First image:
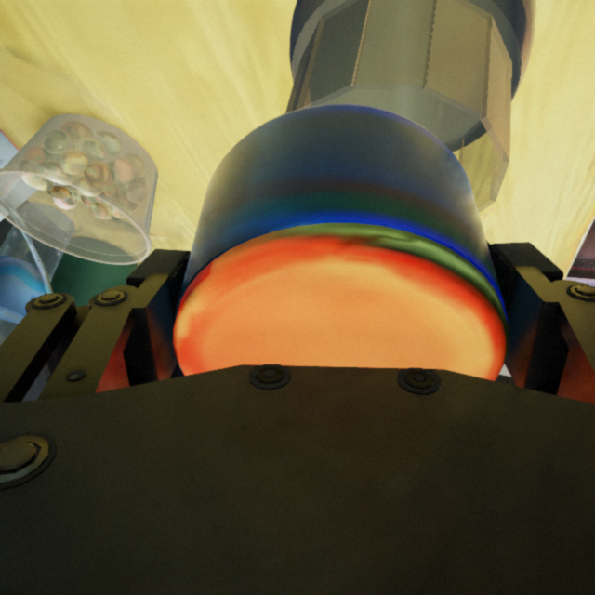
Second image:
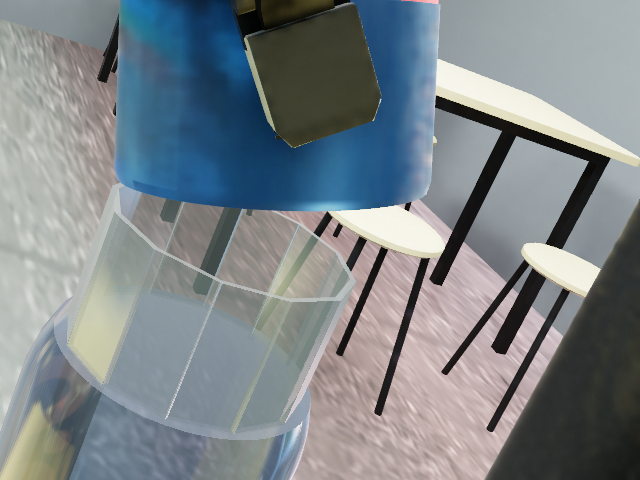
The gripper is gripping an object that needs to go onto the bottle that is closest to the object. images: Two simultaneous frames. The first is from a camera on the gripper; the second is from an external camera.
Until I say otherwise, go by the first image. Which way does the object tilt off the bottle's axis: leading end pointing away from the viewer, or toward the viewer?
away
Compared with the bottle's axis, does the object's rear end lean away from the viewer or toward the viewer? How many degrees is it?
19 deg toward
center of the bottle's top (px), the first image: (386, 175)
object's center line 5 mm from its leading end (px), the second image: (274, 154)
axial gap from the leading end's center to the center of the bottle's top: 17.4 mm
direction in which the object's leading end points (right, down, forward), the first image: [0.05, -0.73, 0.68]
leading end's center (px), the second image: (273, 179)
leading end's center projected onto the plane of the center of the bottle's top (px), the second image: (243, 253)
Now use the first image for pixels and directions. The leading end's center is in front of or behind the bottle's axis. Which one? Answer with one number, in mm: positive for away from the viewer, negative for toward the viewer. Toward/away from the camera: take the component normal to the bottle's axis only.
1.2
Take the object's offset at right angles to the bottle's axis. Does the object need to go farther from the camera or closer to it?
Closer to the camera, by 1.2 mm.
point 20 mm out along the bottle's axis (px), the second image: (270, 151)
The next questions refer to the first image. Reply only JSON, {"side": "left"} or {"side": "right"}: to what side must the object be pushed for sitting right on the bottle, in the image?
{"side": "right"}
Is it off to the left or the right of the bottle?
left
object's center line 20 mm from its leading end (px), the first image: (336, 289)
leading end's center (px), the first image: (335, 229)
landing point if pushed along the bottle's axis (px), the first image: (347, 173)
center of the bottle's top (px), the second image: (236, 234)
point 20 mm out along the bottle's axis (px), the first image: (375, 243)
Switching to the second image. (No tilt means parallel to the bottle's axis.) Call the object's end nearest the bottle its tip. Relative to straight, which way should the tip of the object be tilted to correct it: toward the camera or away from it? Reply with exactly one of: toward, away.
away
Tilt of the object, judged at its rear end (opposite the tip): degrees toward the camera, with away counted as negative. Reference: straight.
-5°
